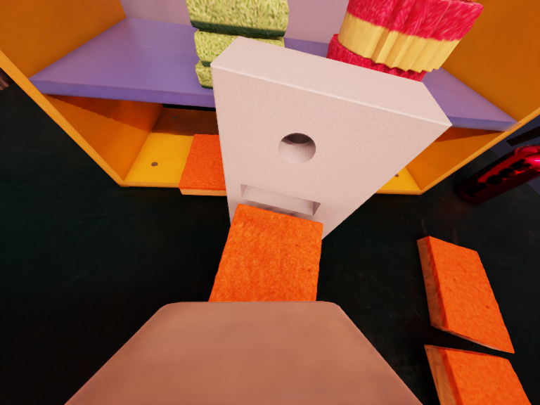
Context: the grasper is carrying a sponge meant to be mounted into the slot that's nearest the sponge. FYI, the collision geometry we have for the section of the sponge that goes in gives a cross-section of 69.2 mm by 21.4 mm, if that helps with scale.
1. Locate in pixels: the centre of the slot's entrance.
[279, 200]
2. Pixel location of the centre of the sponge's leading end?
[280, 216]
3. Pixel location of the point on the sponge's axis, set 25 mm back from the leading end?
[273, 246]
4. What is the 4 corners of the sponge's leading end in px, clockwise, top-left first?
[238, 201], [324, 223], [314, 228], [240, 209]
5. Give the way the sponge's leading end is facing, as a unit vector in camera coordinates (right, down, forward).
[0.22, -0.91, 0.36]
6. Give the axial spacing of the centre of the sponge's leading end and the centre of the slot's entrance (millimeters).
15.9 mm
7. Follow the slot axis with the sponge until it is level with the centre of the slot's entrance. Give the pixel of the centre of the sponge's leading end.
[282, 200]
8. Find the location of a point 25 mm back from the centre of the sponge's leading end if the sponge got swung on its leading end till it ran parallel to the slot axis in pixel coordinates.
[274, 244]
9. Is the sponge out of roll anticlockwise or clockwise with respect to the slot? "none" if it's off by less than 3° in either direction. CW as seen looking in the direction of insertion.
none
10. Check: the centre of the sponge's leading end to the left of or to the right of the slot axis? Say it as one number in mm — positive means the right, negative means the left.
3.1
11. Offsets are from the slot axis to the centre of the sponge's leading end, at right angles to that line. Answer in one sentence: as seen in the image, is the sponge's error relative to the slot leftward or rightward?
Its error is rightward.
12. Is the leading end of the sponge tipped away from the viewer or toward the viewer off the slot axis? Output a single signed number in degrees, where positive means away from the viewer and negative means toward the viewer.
-12
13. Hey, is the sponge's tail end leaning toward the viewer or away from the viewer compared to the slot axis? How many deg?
Away, 12°
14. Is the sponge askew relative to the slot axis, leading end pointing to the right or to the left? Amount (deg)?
Right, 1°
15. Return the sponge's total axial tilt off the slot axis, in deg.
12°
